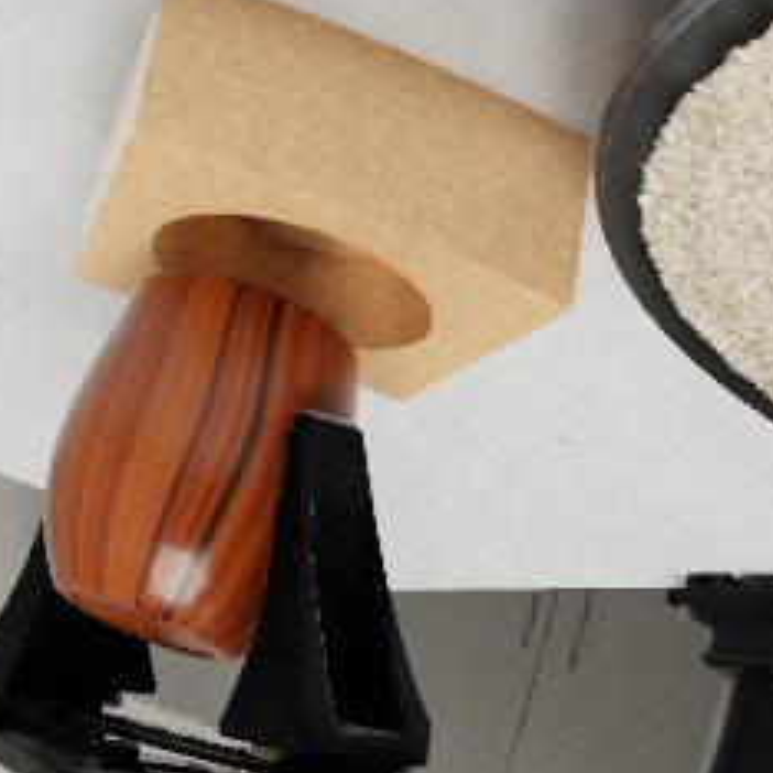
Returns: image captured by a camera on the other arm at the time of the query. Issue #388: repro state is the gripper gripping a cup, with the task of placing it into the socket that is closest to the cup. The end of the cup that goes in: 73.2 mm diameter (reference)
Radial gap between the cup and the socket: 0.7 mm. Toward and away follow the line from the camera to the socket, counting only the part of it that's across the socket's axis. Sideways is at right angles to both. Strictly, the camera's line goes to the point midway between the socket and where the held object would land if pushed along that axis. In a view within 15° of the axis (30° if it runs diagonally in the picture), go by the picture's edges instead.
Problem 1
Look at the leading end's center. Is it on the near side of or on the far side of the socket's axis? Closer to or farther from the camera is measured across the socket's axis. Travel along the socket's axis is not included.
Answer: far side
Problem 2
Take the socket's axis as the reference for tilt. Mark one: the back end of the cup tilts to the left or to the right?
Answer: left
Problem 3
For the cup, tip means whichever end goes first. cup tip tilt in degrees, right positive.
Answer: 3
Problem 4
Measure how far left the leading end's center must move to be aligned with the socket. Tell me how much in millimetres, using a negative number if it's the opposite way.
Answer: -8.5
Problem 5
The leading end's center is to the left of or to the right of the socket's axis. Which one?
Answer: left
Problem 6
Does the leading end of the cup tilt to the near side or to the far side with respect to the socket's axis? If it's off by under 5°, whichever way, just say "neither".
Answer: neither
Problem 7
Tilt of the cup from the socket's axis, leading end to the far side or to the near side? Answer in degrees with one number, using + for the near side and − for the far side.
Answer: -4
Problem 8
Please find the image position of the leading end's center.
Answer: [247, 332]
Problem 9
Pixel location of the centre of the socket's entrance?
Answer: [291, 286]
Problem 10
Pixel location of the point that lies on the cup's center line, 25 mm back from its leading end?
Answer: [219, 418]
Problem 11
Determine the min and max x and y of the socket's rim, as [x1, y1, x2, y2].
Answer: [151, 213, 432, 349]
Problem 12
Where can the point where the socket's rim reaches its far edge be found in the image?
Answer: [278, 333]
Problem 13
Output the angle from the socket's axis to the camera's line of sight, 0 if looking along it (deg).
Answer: 68°
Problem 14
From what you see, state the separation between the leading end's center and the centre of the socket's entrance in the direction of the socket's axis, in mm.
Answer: 10.7 mm
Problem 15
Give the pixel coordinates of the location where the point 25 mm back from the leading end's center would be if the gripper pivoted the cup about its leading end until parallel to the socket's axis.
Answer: [224, 422]
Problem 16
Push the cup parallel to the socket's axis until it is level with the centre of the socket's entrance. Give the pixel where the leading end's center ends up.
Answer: [256, 295]
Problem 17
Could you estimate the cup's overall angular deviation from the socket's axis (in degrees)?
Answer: 5°
